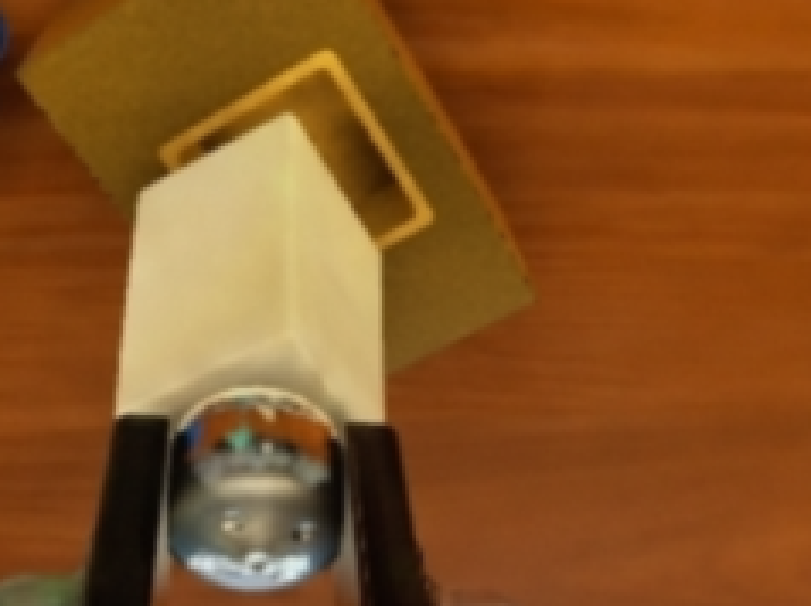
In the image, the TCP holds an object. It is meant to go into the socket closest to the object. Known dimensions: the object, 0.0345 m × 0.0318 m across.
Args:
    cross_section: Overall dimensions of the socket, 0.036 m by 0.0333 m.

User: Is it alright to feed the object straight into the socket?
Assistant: Not yet. Swing the object's back end 4° nearer to the camera, pivoting on its leading end. Move the object 7.0 mm to the right and 1.9 mm nearer to the camera. Then push it straight in.
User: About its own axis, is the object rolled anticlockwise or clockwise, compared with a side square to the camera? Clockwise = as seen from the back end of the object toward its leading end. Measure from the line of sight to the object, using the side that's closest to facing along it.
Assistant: Anticlockwise
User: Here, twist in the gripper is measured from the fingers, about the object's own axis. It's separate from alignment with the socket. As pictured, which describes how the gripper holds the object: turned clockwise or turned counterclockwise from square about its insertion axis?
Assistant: It's held turned counterclockwise from square.
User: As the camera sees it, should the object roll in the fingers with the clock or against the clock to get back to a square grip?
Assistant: with the clock
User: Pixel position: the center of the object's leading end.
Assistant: [261, 222]
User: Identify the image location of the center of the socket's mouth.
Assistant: [298, 185]
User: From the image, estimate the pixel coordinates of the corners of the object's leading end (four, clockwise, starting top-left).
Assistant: [135, 189], [290, 106], [383, 254], [236, 324]
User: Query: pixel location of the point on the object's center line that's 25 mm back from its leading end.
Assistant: [260, 302]
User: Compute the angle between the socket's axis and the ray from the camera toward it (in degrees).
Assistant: 25°
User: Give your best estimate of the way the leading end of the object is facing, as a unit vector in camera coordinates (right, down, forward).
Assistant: [-0.02, -0.61, 0.79]
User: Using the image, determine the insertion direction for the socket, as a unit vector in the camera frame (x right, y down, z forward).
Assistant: [-0.02, -0.56, 0.83]
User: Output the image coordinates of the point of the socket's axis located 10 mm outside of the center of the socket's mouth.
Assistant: [300, 208]
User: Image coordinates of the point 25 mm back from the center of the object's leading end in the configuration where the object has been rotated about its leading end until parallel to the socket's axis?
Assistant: [260, 294]
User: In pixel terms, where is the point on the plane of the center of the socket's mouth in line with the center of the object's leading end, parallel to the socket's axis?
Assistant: [262, 194]
